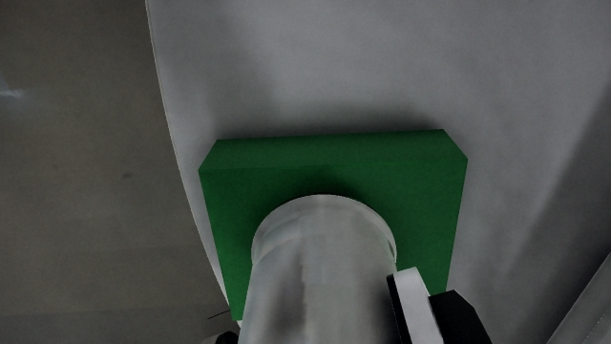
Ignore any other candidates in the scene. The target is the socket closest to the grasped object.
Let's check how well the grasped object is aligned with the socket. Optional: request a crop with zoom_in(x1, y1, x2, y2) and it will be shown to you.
zoom_in(140, 14, 470, 344)
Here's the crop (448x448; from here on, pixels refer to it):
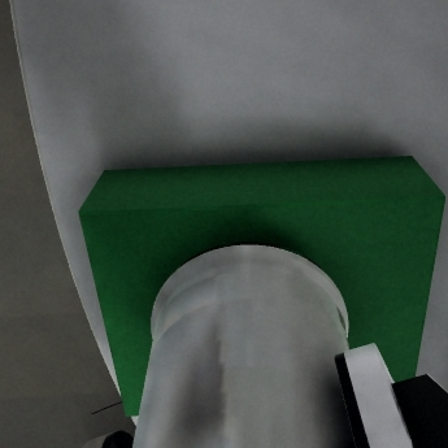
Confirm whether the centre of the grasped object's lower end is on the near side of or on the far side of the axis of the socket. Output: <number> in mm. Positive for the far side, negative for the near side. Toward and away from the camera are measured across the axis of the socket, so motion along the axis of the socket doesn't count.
-6.2
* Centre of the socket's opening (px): (248,320)
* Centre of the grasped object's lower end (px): (248,323)
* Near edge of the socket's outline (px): (247,241)
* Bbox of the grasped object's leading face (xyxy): [153, 242, 345, 391]
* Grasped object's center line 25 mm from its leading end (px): (250,416)
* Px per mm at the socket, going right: 4.0
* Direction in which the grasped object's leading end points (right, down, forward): [0.03, -0.48, 0.87]
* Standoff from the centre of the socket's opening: 8.3 mm
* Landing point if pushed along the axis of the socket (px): (248,300)
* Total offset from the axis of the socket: 6.2 mm
